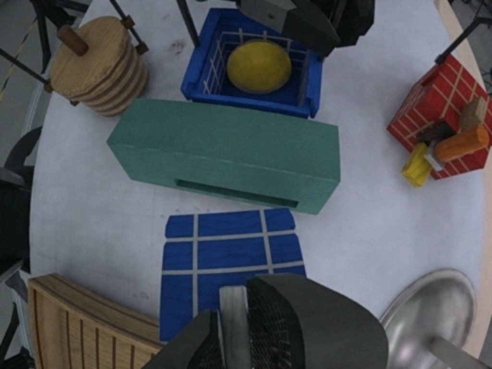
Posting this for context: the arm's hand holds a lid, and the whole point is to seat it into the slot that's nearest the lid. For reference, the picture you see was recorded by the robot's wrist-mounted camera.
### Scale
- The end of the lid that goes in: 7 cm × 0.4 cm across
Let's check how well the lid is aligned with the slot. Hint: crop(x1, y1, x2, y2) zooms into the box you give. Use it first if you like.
crop(70, 69, 370, 369)
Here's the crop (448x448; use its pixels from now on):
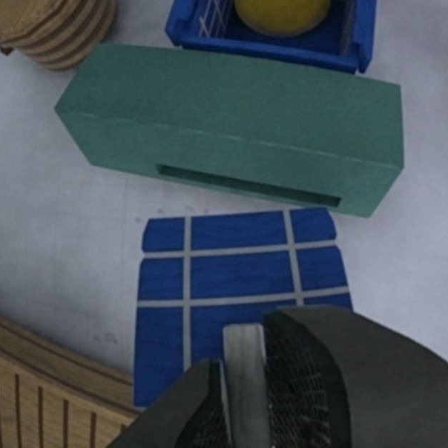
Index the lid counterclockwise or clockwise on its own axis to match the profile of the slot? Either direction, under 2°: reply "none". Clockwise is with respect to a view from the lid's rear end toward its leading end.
none
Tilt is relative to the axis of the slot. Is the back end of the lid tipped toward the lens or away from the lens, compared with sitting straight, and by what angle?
Toward the lens, 13°
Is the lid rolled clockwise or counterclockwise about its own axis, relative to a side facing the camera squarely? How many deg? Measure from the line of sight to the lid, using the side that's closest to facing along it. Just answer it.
counterclockwise, 1°
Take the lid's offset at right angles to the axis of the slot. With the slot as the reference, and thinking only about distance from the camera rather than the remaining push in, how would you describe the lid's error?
Closer to the camera than the target
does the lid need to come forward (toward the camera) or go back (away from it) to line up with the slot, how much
back, 2 mm
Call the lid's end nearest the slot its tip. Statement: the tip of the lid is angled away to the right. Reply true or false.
false
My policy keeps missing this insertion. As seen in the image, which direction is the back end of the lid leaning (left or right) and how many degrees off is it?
Right, 14 degrees
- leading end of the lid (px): (237, 215)
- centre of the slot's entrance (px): (245, 185)
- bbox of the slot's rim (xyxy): [153, 162, 342, 207]
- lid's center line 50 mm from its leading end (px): (246, 350)
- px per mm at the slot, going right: 2.6
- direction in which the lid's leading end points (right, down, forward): [-0.09, -0.76, 0.64]
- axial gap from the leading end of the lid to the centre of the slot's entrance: 14 mm
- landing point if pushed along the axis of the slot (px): (245, 183)
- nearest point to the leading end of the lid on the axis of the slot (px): (237, 217)
